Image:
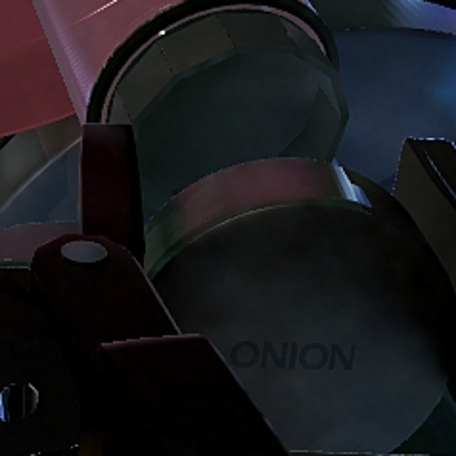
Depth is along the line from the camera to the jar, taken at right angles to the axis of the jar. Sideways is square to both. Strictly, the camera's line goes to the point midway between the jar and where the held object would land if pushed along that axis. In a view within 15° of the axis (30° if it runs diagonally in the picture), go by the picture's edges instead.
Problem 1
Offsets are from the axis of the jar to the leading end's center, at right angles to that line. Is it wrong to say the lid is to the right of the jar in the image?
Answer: Yes
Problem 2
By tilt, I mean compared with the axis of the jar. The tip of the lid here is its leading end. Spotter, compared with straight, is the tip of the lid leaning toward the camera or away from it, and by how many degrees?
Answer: Away from the camera, 21°
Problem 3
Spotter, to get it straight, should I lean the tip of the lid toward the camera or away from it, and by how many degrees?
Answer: Toward the camera, 21°
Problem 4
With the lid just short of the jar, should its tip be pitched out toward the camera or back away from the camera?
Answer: Out toward the camera
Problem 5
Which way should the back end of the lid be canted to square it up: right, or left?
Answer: It should be canted right.
